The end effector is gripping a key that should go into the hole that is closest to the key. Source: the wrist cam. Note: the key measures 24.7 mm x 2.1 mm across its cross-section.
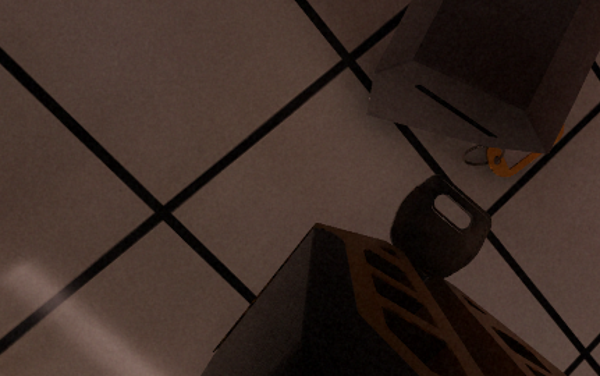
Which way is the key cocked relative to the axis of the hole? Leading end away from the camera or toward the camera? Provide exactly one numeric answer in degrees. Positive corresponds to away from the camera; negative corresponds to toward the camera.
3
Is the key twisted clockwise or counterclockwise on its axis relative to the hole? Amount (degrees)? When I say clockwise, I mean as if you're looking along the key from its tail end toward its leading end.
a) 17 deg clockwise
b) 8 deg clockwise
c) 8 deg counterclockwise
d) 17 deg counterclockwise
d
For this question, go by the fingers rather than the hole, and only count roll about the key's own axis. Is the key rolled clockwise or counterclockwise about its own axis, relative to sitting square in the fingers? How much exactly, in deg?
counterclockwise, 9 deg
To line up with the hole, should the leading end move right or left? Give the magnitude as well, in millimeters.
left, 11.6 mm
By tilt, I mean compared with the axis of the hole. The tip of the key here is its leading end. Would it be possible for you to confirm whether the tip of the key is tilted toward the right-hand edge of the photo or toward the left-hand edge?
It is tilted toward the right-hand edge.
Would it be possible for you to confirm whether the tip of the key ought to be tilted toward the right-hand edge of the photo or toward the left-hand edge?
It ought to be tilted toward the left-hand edge.
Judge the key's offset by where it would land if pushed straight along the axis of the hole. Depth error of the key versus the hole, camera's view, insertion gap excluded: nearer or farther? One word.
farther
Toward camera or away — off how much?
7.0 mm away from the camera.
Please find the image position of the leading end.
(466,195)
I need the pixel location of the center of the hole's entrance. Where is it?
(457,112)
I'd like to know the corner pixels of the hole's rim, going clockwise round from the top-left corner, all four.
(413,85), (420,84), (498,137), (489,136)
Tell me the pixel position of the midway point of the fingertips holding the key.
(400,273)
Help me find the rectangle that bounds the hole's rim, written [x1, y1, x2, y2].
[413, 84, 498, 137]
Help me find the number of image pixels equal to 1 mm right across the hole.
3.9
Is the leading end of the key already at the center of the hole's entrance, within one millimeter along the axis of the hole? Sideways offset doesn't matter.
no
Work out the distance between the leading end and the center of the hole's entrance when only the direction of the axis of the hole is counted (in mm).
17.4 mm
